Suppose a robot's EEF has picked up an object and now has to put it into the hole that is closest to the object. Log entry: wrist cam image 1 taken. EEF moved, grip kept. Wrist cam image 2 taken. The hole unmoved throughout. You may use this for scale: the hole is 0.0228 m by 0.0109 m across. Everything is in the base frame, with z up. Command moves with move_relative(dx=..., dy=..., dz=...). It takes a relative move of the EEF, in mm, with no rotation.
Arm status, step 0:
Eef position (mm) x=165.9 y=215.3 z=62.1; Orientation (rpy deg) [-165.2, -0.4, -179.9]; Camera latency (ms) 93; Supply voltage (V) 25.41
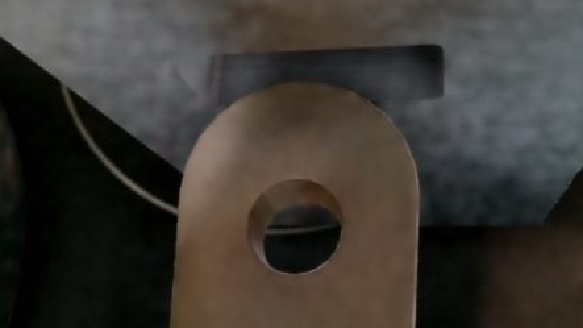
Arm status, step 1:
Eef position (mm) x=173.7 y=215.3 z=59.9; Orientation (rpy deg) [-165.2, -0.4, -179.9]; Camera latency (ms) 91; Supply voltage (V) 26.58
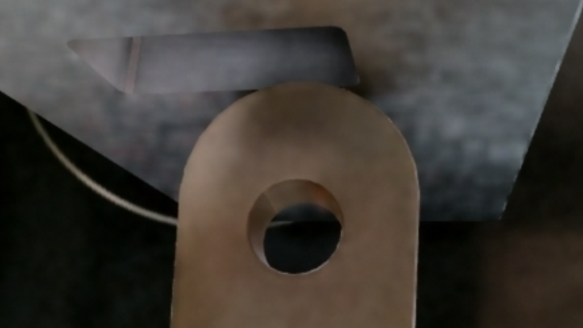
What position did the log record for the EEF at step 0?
x=165.9 y=215.3 z=62.1

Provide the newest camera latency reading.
91 ms

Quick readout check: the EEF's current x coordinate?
173.7 mm
